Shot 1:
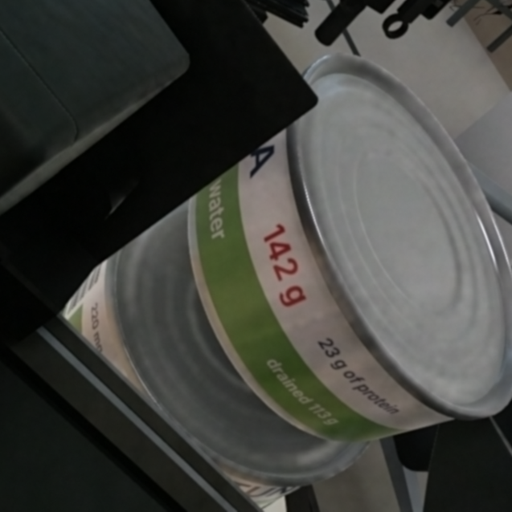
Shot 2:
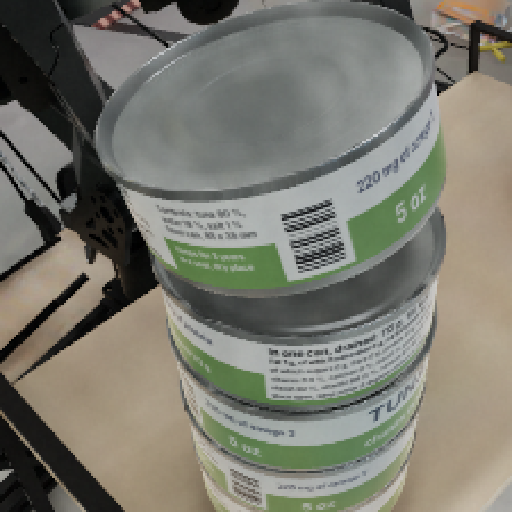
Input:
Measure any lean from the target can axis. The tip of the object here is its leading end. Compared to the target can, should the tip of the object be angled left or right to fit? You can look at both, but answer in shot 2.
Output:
Left.

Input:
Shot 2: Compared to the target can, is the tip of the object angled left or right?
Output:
Right.

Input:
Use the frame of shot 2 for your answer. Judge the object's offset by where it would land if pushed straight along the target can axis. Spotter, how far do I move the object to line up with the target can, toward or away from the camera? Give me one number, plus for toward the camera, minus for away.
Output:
-4 mm

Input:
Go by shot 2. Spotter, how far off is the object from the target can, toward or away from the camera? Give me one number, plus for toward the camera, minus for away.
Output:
+4 mm

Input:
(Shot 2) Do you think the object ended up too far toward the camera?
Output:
Yes
